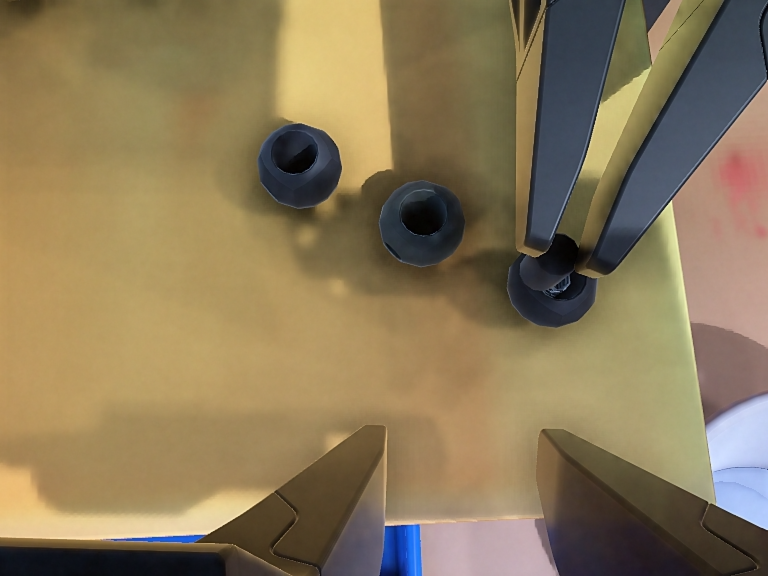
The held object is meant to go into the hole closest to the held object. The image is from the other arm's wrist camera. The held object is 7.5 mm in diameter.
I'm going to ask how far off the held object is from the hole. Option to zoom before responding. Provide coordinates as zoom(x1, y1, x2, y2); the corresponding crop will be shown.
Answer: zoom(460, 210, 620, 370)
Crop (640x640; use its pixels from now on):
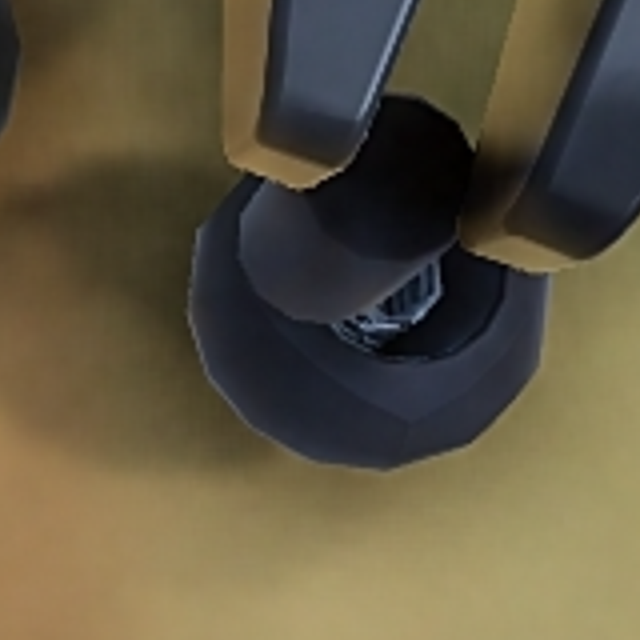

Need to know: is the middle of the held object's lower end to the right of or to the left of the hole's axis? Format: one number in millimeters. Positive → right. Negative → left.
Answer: -4.8

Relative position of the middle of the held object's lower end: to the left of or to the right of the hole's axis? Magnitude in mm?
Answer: Left, 4.8 mm

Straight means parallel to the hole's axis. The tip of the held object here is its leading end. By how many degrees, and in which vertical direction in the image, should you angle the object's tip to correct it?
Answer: 2° up

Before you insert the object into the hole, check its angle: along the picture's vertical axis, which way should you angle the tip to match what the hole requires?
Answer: Up
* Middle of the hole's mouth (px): [405, 264]
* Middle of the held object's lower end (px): [316, 247]
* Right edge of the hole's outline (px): [500, 264]
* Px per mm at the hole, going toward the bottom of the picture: 20.3
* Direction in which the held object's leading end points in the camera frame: [0.00, 0.22, 0.98]
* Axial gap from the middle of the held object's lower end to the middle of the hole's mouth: 2.6 mm
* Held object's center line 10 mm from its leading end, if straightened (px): [372, 197]
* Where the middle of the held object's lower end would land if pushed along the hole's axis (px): [303, 258]
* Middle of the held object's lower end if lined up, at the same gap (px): [420, 253]
